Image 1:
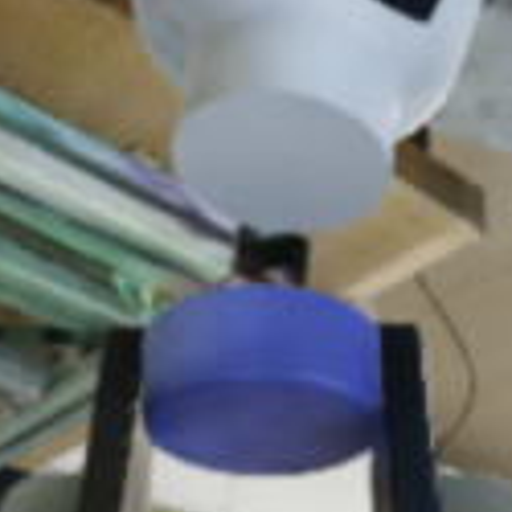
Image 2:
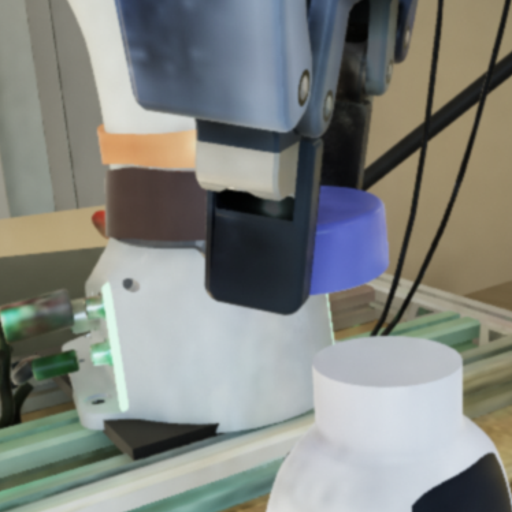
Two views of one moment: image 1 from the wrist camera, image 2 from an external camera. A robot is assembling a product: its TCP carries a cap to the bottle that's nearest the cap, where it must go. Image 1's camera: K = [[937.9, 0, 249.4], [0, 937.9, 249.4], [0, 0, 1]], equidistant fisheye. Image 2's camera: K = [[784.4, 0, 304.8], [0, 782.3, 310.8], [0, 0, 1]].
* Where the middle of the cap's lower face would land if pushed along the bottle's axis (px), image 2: x=309, y=353
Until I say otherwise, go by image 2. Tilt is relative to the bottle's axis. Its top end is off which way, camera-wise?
Toward the camera.
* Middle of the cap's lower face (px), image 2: x=304, y=266
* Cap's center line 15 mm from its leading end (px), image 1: x=261, y=433
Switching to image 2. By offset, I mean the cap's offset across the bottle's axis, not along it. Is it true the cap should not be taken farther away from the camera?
Yes
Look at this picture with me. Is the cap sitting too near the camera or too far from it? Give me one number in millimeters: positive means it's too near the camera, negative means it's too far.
-6.1 mm
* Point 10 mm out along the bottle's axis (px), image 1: x=273, y=220
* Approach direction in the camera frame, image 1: [0.12, -0.83, 0.54]
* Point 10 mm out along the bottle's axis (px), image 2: x=385, y=318
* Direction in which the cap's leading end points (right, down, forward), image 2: [0.06, 0.92, 0.39]
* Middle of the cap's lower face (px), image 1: x=263, y=349
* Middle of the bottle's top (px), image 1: x=280, y=169
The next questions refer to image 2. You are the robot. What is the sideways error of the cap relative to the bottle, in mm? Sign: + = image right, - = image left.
-18.5 mm
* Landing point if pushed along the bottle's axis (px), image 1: x=278, y=238
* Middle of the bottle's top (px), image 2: x=386, y=358
